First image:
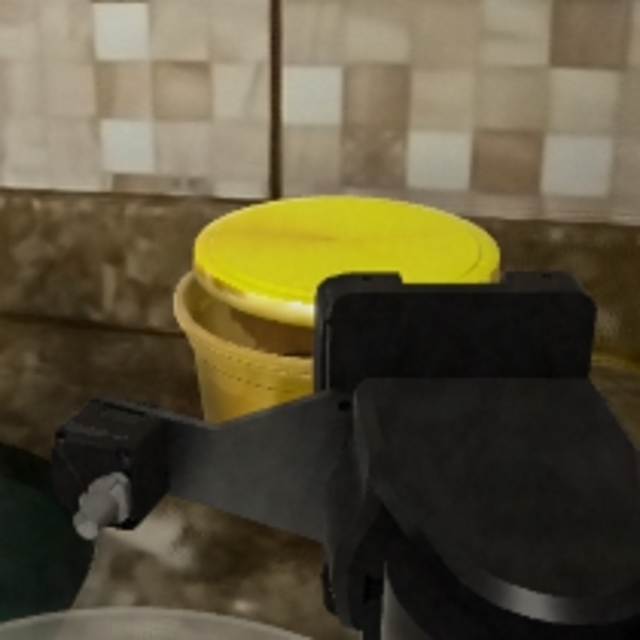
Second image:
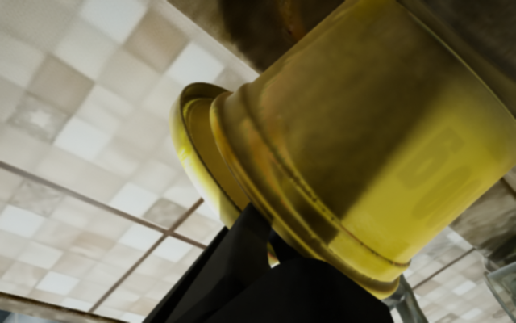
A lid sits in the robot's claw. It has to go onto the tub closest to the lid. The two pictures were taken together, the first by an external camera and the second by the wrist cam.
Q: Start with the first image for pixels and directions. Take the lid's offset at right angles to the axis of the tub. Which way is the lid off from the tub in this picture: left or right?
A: right
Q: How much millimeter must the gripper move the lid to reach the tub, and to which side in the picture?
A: 8.3 mm to the left
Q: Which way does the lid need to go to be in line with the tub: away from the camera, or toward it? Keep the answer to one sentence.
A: It needs to go toward the camera.
